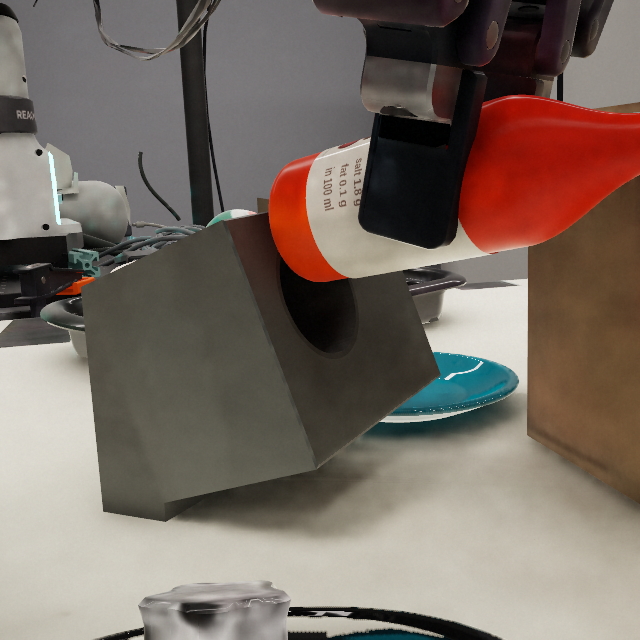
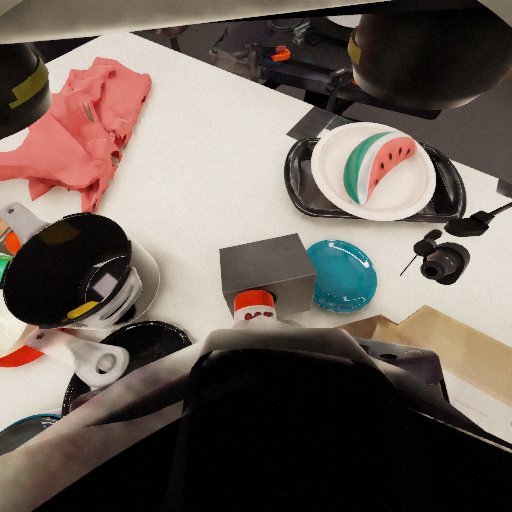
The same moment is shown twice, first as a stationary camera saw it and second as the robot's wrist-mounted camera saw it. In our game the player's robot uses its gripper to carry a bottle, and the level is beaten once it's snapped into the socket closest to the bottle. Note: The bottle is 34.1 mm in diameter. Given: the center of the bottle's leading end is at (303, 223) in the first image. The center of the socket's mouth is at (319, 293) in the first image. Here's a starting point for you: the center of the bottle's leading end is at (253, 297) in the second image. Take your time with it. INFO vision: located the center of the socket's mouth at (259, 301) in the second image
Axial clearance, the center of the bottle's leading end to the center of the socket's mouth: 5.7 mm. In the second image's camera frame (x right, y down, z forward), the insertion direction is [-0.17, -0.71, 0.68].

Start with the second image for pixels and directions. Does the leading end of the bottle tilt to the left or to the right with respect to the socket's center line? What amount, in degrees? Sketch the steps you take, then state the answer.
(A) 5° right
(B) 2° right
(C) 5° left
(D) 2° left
Leading end at (253, 297)
10 mm back along its center line: (254, 308)
If it were straight, that would be at (255, 307)
The difference has a component of 1.1 px to the left
At about 1.19 px/mm, that's 1.1 / 1.19 = 0.9 mm
Its tail end leans asin(0.9 / 10) = 5° that way, so its leading end points to the right
Answer: A
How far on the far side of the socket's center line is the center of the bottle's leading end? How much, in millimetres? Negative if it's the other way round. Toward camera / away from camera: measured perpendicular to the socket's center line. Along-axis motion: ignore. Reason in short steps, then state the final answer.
The second image: leading end at (253, 297), socket at (259, 301)
The first image: leading end at (303, 223), socket at (319, 293)
Let g be the gap along the axis, d the offset away from the second image's camera, and s the offset to the right in the second image
s ≈ -4.4 mm
In the second image it looks -5.0 mm out along the axis: 0.86 g + 0.51 d + 0.01 s = -5.0
In the first image it looks -19.2 mm across the axis (down is positive): 1.0 d = -19.2
Solving: g = 5.6 mm, d = -19.2 mm
Answer: -19.2
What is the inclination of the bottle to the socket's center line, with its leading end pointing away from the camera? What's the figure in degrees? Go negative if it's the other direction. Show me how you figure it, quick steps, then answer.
Leading end at (253, 297)
10 mm back along its center line: (254, 308)
If it were straight, that would be at (255, 307)
The difference has a component of 0.9 px further from the camera
At about 0.61 px/mm, that's 0.9 / 0.61 = 1.5 mm
Its tail end leans asin(1.5 / 10) = 9° that way, so its leading end points nearer to the camera
Answer: -9
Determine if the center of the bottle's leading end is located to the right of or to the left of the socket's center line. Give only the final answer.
left
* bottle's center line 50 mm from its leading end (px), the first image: (470, 183)
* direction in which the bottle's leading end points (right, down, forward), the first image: [-0.79, 0.11, 0.61]
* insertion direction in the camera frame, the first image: [-0.79, 0.28, 0.54]
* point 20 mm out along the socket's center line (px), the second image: (263, 321)
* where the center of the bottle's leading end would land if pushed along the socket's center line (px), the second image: (252, 291)
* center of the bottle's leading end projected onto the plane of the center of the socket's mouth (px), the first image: (287, 230)
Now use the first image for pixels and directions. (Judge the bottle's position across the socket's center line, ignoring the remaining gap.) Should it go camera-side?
No.
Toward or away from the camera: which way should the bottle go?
Away from the camera
